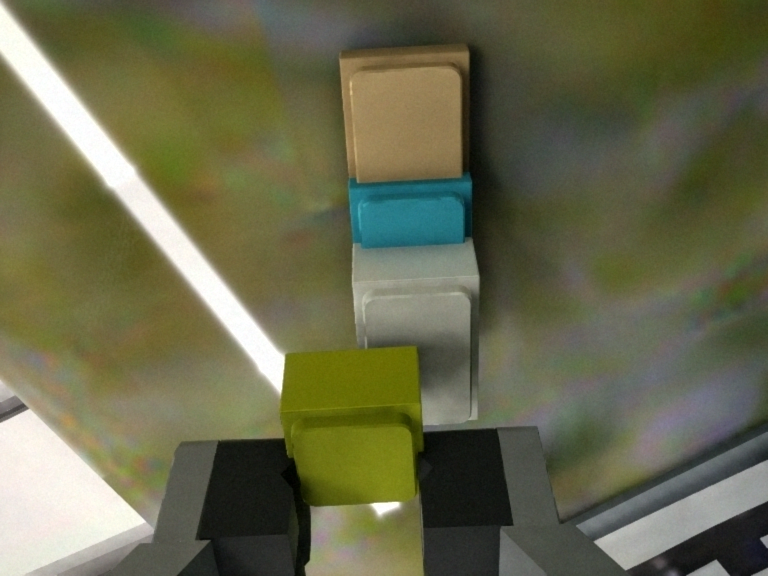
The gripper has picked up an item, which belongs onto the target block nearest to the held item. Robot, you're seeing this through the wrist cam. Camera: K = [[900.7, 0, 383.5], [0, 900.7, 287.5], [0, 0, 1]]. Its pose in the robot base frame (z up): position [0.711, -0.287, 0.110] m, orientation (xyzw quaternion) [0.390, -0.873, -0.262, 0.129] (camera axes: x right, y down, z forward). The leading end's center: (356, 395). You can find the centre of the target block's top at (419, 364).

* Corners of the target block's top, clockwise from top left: (360, 297), (473, 292), (472, 424), (371, 429)
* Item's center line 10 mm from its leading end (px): (356, 458)
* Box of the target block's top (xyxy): [360, 292, 473, 429]
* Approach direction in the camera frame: [-0.02, -0.56, 0.83]
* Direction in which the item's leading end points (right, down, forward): [-0.02, -0.63, 0.78]
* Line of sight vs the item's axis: 46°
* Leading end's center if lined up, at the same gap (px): (421, 392)
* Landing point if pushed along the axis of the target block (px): (356, 367)
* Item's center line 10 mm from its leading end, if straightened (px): (356, 452)
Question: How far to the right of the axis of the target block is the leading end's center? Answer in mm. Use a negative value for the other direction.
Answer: -8.1
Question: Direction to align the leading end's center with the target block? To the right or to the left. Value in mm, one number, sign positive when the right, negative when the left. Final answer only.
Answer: 8.1
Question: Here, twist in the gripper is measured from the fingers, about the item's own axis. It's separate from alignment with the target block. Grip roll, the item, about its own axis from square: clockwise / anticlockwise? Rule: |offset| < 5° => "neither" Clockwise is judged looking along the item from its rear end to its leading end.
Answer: neither
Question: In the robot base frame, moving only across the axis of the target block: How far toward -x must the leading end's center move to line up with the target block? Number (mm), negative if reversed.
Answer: 5.1
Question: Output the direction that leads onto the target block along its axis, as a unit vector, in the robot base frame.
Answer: [0.00, 0.00, -1.00]
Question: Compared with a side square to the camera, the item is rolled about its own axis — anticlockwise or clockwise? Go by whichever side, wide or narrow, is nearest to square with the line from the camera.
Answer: Anticlockwise
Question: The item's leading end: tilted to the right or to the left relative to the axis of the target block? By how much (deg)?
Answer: 0°
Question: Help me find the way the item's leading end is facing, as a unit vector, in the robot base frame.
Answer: [0.06, -0.06, -1.00]
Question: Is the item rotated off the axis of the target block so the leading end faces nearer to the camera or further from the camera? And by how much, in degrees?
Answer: Nearer, 5°
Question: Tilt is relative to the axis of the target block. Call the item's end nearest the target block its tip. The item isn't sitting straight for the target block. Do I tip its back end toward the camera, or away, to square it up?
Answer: Toward
